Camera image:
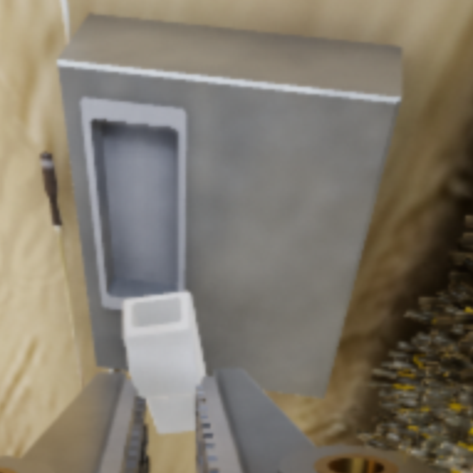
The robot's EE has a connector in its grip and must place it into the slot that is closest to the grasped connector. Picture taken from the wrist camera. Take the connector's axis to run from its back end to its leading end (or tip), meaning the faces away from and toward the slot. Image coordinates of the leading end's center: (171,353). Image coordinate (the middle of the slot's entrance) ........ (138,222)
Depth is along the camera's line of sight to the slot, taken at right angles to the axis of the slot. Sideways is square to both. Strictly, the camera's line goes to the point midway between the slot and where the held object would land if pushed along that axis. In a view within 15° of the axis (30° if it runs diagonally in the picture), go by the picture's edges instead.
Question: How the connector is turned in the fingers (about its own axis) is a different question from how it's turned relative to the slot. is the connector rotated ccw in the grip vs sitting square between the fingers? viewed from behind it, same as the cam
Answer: yes
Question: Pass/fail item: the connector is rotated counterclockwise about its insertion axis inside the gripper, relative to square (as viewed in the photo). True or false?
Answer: True
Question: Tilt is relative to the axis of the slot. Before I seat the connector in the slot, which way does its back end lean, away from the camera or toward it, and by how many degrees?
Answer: Away from the camera, by 9 degrees.
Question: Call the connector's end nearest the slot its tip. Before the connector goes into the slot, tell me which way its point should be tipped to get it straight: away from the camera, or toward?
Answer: Away
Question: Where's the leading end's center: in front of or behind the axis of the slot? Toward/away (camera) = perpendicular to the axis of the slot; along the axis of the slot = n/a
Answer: behind
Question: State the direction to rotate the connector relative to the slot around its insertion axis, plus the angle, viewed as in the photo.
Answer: clockwise, 8°
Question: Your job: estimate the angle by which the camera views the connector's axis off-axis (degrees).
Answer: 52 degrees
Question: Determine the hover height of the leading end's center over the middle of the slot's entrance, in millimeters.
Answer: 25.7 mm
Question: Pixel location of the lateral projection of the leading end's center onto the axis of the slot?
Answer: (102,311)
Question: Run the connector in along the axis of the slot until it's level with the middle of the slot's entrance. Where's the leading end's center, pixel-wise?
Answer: (198,262)
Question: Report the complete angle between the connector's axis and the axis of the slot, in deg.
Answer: 18 degrees
